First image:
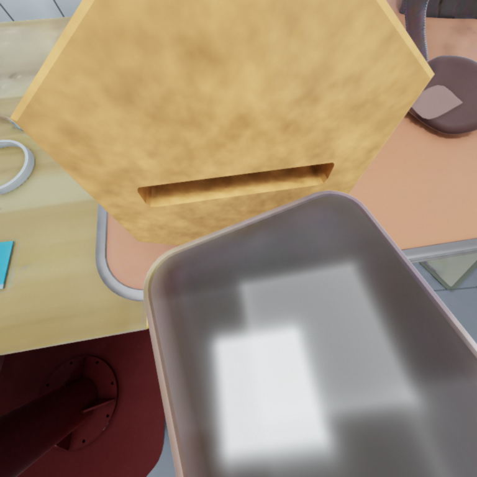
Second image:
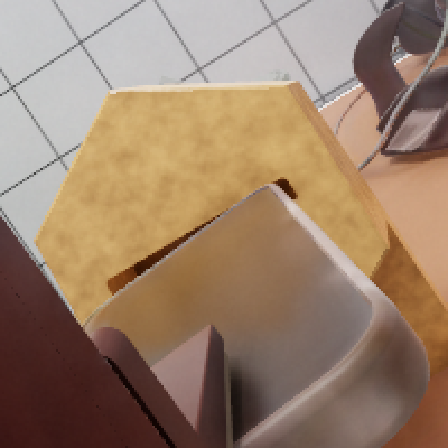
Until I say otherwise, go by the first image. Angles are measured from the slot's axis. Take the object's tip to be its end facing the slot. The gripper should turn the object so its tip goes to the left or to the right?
So the tip goes to the right.

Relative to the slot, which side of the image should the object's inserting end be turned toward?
Right

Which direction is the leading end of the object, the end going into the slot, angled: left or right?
left

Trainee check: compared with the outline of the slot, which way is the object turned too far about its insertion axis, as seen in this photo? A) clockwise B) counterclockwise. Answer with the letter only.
B

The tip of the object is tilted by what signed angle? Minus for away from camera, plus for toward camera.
+6.2°

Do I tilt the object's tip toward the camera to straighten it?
No.
